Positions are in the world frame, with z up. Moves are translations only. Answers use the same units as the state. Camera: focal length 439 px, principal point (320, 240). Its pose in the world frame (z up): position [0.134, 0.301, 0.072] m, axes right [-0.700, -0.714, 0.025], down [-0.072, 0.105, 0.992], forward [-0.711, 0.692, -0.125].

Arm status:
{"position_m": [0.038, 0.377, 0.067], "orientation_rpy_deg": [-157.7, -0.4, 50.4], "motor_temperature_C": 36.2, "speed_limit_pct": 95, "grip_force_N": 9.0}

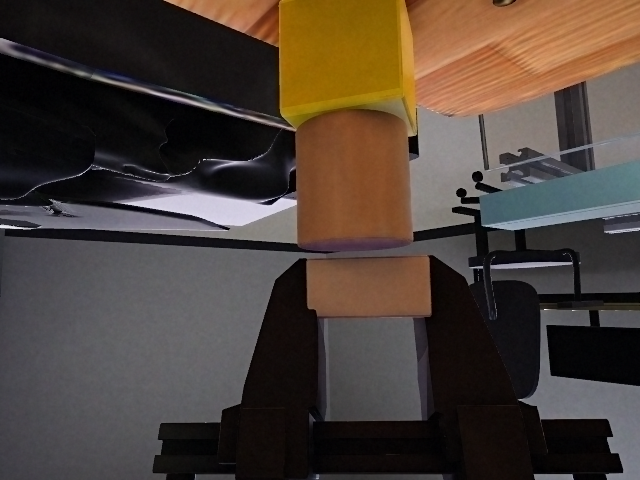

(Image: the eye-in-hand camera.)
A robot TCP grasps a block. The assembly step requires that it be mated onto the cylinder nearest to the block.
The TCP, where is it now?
[0.038, 0.377, 0.067]
